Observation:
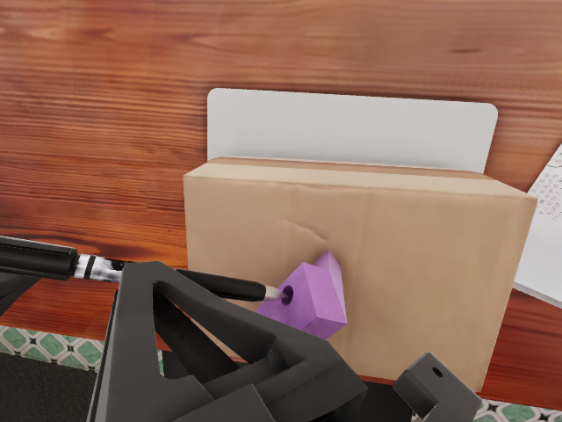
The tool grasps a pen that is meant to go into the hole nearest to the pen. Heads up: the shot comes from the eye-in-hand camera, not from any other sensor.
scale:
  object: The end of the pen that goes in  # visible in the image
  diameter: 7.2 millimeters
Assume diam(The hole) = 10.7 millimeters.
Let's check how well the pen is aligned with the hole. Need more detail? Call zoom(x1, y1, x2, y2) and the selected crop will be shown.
zoom(230, 220, 330, 320)
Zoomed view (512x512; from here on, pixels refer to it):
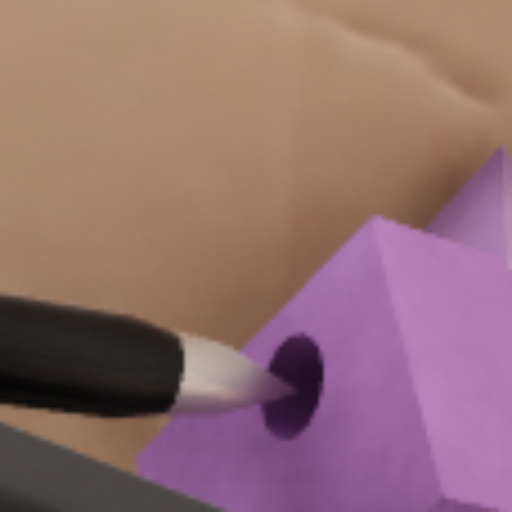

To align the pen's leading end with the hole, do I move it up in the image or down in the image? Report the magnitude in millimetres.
Up, 0.3 mm

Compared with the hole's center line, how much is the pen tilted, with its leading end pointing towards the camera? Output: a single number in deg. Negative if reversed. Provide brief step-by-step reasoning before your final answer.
Leading end at (298, 391)
20 mm back along its center line: (117, 365)
If it were straight, that would be at (126, 348)
The difference has a component of 5.6 px farther from the camera
At about 4.9 px/mm, that's 5.6 / 4.9 = 1.1 mm
Its back end leans asin(1.1 / 20) = 3° that way, so its leading end points closer to the camera
Final answer: +3

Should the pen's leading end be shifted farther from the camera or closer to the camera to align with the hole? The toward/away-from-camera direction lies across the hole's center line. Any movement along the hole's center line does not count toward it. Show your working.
Leading end at (298, 391), hole at (291, 386)
Gap along the axis ≈ 1.6 mm
Pushed straight in, it lands at (311, 394)
Its miss has a component of 21.0 px closer to the camera
Scale that way ≈ 5.52 px/mm
Offset = 21.0 / 5.52 = 3.8 mm
Final answer: Farther

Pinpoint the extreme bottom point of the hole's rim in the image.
(279, 440)

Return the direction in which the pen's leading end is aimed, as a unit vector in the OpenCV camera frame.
[0.87, 0.25, 0.44]

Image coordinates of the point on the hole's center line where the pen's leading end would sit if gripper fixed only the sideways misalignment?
(279, 383)

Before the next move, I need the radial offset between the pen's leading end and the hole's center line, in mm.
3.8 mm
